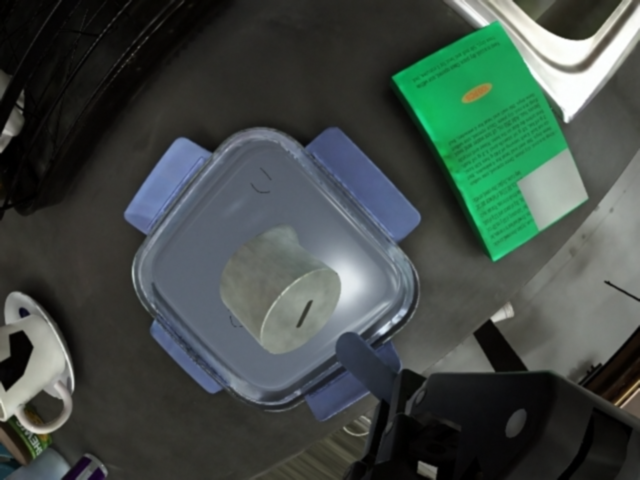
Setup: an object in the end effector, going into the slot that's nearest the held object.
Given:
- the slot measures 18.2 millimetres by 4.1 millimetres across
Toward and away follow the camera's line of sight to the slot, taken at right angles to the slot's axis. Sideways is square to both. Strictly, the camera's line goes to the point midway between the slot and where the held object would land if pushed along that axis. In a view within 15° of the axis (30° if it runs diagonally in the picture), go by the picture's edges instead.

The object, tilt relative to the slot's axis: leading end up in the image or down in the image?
up
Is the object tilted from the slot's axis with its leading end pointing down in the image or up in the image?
up
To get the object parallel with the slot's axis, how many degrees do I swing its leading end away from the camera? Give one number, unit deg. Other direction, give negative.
-5
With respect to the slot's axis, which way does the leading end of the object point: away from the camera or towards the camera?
away
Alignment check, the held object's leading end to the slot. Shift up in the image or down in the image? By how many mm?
2.1 mm down
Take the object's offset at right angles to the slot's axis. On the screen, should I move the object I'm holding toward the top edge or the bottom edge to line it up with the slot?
bottom
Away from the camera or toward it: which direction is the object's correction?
Away from the camera.
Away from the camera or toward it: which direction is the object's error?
Toward the camera.
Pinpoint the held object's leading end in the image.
[339, 338]
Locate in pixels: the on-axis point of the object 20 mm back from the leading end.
[366, 365]
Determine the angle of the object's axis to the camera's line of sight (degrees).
63
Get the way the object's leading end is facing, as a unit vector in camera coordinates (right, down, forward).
[-0.61, -0.45, 0.65]
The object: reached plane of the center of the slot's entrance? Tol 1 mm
no
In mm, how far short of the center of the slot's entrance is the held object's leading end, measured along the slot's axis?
25.2 mm
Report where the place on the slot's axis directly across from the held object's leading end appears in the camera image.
[337, 343]
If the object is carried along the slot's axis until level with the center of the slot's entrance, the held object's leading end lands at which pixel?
[305, 309]
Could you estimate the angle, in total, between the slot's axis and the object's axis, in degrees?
6
